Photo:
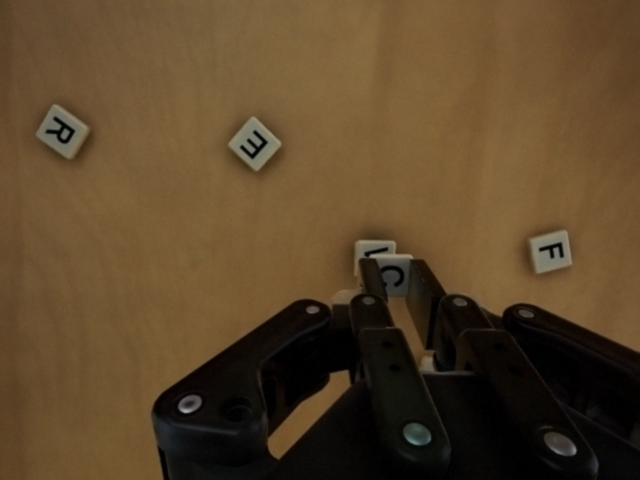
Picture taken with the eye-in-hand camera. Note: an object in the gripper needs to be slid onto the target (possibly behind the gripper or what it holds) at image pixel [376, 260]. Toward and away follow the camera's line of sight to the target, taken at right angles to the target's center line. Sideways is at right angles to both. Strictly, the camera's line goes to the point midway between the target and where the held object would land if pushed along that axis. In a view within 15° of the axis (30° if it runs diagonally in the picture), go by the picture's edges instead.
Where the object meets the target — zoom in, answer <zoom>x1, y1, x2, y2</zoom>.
<zoom>320, 230, 420, 330</zoom>
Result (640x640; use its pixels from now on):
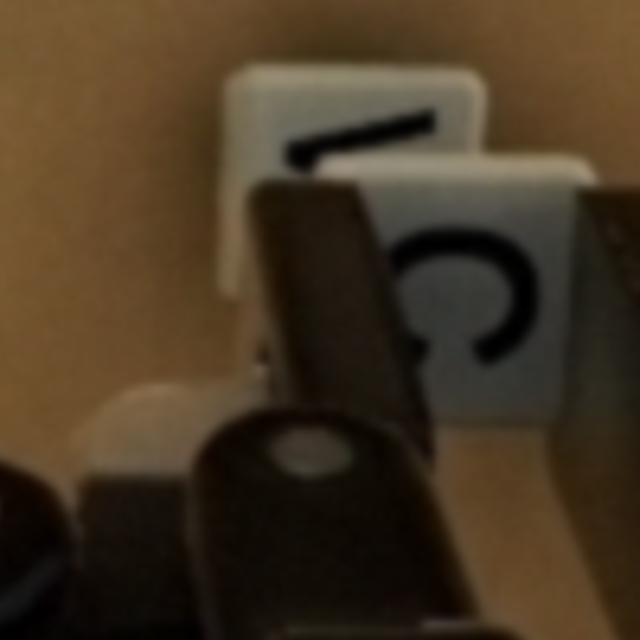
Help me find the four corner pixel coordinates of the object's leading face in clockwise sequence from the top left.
[312, 150], [589, 152], [569, 408], [300, 405]
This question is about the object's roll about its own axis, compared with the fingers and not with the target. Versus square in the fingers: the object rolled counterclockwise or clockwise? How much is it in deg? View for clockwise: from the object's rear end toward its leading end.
0°
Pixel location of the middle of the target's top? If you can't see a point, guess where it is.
[359, 194]
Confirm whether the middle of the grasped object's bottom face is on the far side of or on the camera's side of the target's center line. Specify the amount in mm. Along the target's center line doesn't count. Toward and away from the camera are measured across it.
1.8 mm to the far side
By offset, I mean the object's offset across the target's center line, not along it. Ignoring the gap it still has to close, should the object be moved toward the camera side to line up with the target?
Yes
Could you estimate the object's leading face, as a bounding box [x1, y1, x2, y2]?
[300, 150, 589, 408]
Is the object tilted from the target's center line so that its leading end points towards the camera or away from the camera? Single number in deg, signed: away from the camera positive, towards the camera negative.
-3
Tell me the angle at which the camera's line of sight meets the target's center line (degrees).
17
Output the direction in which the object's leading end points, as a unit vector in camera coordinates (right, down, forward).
[0.00, -0.27, 0.96]
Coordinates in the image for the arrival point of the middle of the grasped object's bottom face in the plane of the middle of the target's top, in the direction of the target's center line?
[399, 199]
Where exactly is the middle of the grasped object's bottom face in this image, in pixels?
[442, 281]
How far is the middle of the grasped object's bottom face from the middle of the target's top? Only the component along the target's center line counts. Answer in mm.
20.6 mm
